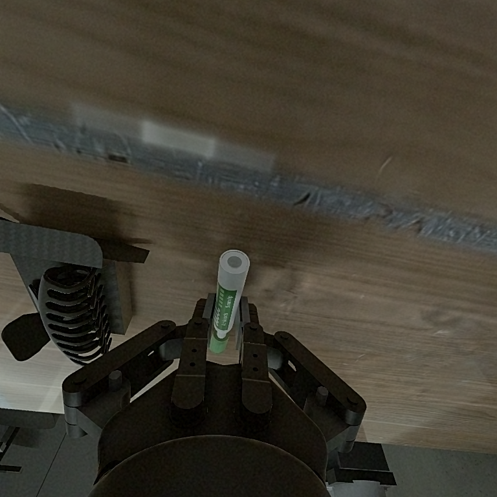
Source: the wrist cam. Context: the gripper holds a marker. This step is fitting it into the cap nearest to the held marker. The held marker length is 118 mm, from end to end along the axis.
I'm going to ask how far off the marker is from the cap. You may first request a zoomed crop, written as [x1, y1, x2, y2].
[170, 280, 270, 380]
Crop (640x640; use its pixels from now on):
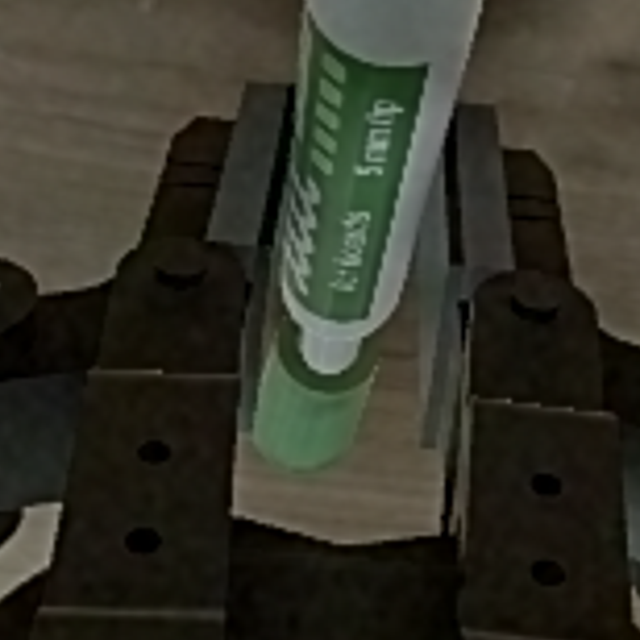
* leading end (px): [320, 368]
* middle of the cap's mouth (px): [328, 344]
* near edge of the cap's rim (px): [318, 372]
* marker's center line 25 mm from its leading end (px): [332, 296]
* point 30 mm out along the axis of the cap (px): [368, 229]
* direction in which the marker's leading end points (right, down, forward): [-0.15, 0.64, 0.75]
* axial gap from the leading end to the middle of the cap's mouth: 2.3 mm
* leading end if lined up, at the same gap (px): [331, 336]
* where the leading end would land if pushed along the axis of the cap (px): [317, 376]
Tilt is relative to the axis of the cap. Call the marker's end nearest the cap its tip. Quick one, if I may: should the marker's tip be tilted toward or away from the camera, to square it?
Toward
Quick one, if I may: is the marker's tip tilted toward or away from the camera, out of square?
Away
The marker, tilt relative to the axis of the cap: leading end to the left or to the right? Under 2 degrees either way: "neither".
right
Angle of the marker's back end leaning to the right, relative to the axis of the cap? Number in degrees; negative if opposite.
-3
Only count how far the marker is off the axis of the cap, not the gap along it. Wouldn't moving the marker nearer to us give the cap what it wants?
No
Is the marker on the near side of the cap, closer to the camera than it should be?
Yes
